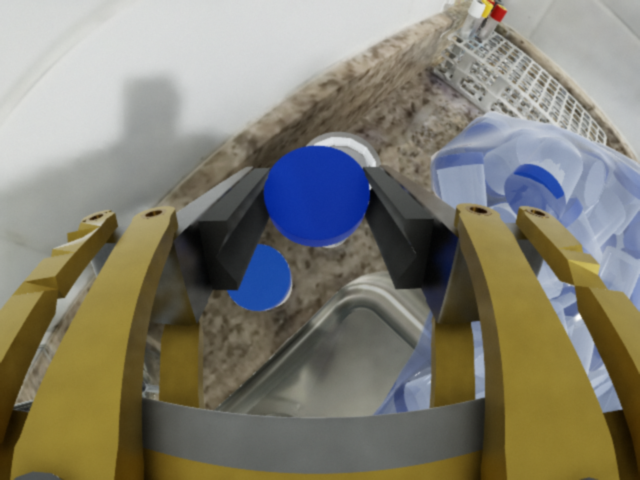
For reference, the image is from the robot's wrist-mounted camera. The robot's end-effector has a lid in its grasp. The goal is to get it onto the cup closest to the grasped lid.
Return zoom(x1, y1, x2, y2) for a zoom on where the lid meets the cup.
zoom(150, 60, 450, 360)
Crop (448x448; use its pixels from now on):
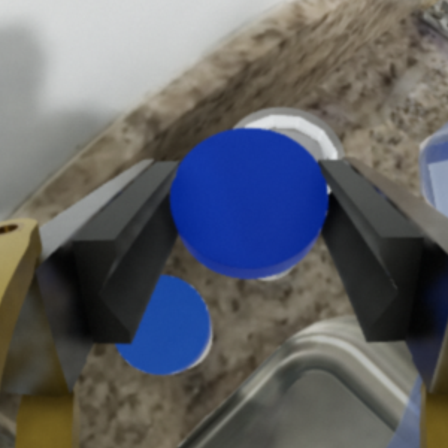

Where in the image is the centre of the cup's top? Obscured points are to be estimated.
(284, 159)

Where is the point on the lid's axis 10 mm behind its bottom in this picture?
(249, 191)

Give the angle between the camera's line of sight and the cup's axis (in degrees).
30

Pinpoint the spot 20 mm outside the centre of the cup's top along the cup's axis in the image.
(289, 128)

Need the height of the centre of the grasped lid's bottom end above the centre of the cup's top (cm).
1.27

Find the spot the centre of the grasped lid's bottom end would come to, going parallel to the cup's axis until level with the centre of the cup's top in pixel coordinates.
(249, 221)

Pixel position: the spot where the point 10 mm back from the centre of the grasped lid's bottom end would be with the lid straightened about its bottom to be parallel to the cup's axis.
(249, 193)

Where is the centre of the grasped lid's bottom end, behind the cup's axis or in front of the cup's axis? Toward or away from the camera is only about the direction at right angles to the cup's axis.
In front

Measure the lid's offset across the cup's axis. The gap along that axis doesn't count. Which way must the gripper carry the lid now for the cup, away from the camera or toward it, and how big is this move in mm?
Away from the camera, 25.1 mm.

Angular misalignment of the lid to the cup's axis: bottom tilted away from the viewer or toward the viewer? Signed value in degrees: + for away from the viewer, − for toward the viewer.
-2

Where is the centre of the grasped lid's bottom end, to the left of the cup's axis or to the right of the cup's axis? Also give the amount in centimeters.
1.00 cm left

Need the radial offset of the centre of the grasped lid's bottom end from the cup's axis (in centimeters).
2.70
